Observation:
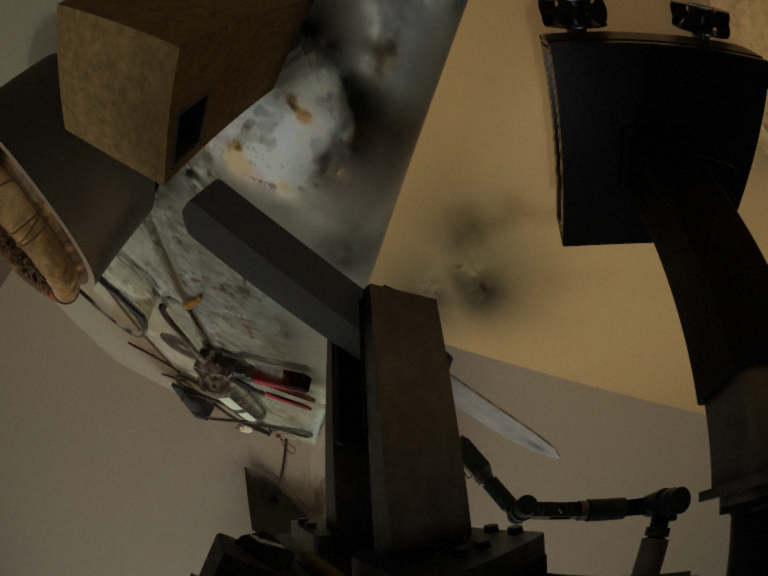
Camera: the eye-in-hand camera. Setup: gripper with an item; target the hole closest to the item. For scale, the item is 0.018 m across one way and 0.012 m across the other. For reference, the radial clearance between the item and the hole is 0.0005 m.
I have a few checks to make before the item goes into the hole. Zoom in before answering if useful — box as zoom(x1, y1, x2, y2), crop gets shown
zoom(130, 10, 450, 330)
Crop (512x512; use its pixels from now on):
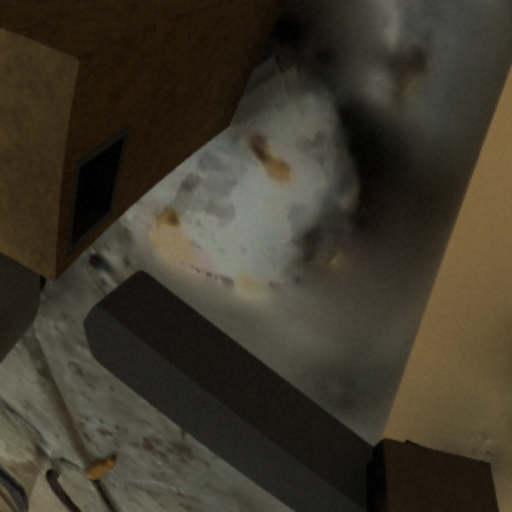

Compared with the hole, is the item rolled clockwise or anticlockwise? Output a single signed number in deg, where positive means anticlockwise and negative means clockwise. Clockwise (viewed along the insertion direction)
+1

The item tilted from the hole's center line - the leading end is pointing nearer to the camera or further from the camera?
further

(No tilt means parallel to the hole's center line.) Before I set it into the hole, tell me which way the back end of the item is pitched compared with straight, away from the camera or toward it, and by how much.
Toward the camera by 6°

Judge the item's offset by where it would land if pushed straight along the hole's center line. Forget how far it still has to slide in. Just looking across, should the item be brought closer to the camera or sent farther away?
closer

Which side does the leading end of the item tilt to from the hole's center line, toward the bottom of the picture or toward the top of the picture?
up
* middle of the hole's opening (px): [96, 191]
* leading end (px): [104, 305]
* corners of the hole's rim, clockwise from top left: [79, 168], [124, 135], [109, 210], [71, 246]
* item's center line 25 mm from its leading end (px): [198, 379]
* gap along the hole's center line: 0.011 m
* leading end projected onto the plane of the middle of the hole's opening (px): [62, 282]
